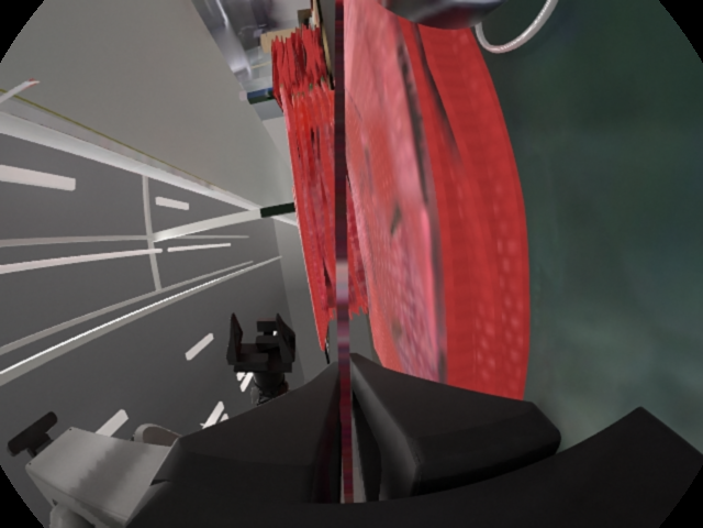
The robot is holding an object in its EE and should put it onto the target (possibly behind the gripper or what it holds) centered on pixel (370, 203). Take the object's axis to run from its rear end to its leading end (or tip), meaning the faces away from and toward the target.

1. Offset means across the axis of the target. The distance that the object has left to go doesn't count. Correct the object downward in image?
No
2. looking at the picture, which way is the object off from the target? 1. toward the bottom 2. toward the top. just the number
1
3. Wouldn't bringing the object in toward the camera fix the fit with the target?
No
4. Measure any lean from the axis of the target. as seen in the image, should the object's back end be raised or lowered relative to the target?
it should be lowered.
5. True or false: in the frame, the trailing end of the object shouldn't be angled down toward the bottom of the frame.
False
